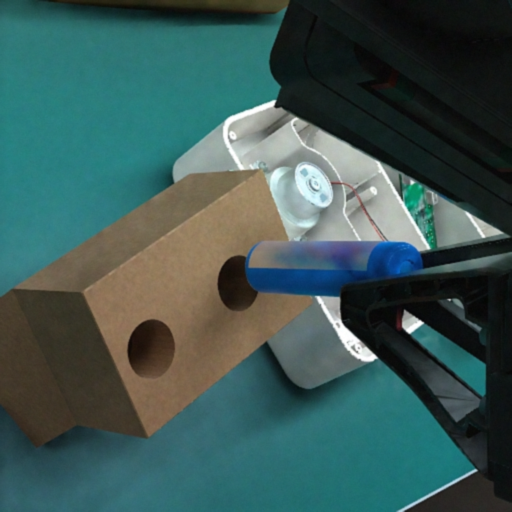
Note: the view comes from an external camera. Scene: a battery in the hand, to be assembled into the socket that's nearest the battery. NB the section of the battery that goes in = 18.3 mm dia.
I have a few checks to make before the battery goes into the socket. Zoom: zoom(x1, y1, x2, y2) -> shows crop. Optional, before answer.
zoom(140, 130, 420, 410)
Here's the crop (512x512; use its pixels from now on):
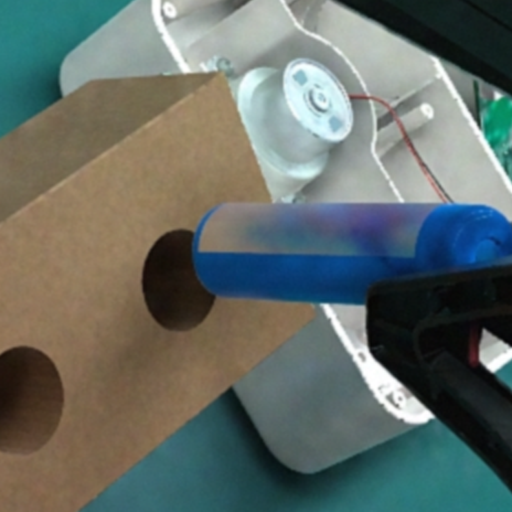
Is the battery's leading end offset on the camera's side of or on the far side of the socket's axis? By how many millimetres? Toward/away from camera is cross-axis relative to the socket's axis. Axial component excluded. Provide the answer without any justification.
Far side, 3.1 mm
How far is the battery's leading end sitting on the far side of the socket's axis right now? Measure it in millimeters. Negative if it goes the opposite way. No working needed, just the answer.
3.1
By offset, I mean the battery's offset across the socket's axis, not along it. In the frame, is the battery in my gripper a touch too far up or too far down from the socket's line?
up
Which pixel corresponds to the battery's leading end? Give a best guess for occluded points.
[225, 250]
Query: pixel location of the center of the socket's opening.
[180, 280]
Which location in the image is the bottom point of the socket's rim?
[179, 332]
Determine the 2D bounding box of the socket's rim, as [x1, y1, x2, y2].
[141, 229, 217, 331]
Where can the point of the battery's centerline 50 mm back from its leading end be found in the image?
[420, 256]
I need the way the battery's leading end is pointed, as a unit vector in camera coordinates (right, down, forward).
[-0.68, -0.01, 0.73]
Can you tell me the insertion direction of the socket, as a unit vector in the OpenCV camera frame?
[-0.68, -0.01, 0.73]
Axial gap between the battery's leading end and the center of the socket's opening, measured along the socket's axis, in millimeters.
9.0 mm
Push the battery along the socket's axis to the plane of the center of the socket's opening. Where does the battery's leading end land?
[193, 250]
